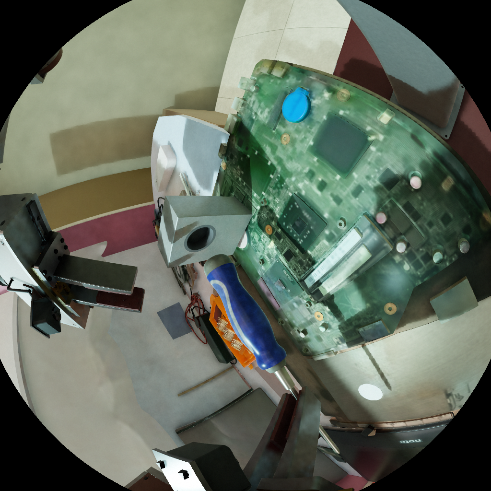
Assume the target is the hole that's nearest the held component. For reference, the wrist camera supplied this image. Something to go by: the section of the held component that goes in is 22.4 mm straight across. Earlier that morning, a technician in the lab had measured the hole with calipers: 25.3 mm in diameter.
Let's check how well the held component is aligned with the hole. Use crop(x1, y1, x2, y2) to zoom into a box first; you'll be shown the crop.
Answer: crop(120, 220, 290, 390)
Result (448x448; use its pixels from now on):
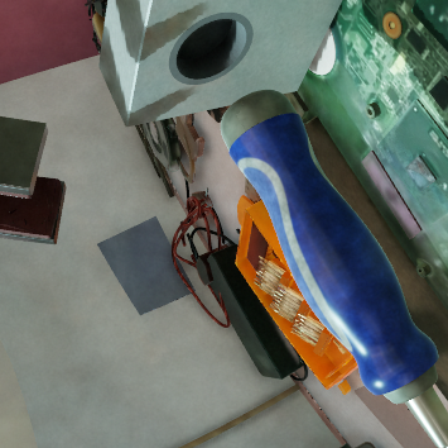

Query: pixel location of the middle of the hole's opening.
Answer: (212, 50)

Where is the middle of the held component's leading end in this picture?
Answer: (247, 102)

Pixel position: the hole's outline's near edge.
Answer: (197, 28)

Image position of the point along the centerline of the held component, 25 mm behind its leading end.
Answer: (286, 174)

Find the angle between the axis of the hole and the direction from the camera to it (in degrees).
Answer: 51

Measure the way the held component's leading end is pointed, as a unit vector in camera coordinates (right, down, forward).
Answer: [-0.50, -0.78, 0.39]

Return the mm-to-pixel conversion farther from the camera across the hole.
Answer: 1.9

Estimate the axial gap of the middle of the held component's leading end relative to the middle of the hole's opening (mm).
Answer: 23.4

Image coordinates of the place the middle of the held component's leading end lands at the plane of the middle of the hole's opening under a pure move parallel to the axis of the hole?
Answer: (212, 50)

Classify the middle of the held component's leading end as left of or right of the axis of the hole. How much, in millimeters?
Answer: 0.1 mm left

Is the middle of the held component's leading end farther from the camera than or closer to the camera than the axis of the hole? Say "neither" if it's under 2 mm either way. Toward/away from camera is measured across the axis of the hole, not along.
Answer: neither

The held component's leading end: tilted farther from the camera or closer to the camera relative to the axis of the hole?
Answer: Closer

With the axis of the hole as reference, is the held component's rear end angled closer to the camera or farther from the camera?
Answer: Farther
